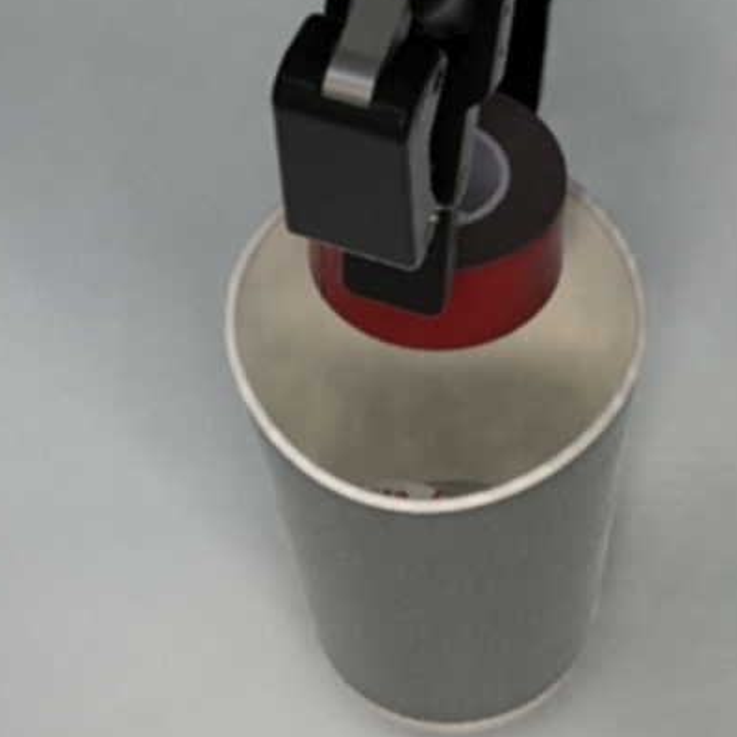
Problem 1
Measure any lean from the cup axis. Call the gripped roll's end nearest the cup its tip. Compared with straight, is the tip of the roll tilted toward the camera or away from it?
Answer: The tip is tilted 10.5° toward the camera.
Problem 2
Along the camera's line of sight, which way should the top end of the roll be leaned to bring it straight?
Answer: Toward the camera
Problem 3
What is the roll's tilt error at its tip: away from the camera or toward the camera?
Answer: The tip is off by 10.5° toward the camera.
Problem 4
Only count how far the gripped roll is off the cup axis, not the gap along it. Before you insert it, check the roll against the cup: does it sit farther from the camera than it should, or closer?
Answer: Farther
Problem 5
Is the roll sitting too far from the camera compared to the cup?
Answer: Yes
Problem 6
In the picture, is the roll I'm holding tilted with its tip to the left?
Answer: Yes
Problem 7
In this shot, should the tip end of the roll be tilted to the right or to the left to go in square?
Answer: It should be tilted to the right.
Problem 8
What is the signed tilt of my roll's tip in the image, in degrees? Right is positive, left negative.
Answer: -2.9°
